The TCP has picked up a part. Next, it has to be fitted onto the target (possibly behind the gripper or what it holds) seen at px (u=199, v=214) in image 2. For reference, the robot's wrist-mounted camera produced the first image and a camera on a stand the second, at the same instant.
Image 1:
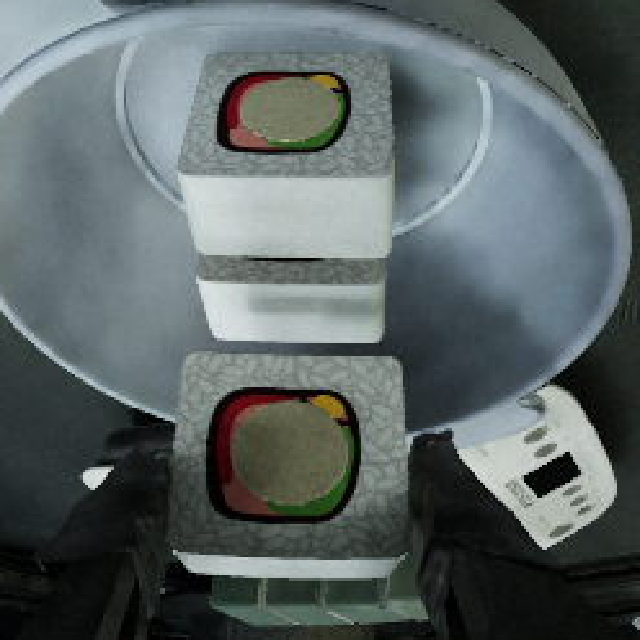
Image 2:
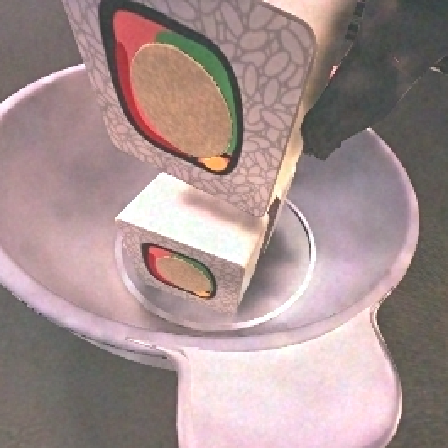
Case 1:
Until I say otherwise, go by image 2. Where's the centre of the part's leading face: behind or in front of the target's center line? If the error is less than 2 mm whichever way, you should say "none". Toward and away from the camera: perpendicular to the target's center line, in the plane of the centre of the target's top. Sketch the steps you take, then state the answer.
Image 2: leading end at (226, 178), target at (199, 214)
Image 1: leading end at (292, 277), target at (293, 315)
Let g be the gap along the axis, d the offset away from image 2's camera, and s the offset to the right in image 2
s ≈ 7.4 mm
In image 2 it looks 11.3 mm out along the axis: 0.67 g + 0.74 d - 0.05 s = 11.3
In image 1 it looks -7.2 mm out along the axis: 0.83 g - 0.48 d - 0.29 s = -7.2
Solving: g = 2.0 mm, d = 14.0 mm
Answer: Behind

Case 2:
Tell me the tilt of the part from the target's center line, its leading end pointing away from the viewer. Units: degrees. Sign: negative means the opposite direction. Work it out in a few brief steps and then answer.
Leading end at (226, 178)
30 mm back along its center line: (235, 84)
If it were straight, that would be at (234, 77)
The difference has a component of 6.5 px toward the viewer
At about 2.01 px/mm, that's 6.5 / 2.01 = 3.2 mm
Its back end leans asin(3.2 / 30) = 6° that way, so its leading end points away from the viewer
Answer: 6

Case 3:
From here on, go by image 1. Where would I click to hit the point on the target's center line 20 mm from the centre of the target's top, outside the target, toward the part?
(285, 400)

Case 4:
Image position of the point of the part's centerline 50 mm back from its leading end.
(285, 542)

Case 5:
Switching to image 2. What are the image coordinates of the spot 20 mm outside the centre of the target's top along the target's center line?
(198, 155)

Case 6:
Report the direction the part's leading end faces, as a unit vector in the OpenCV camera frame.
[-0.24, 0.50, 0.83]

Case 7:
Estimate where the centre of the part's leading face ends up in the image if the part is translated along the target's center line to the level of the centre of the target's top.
(225, 183)

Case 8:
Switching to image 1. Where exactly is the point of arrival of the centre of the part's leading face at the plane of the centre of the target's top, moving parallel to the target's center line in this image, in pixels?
(293, 269)
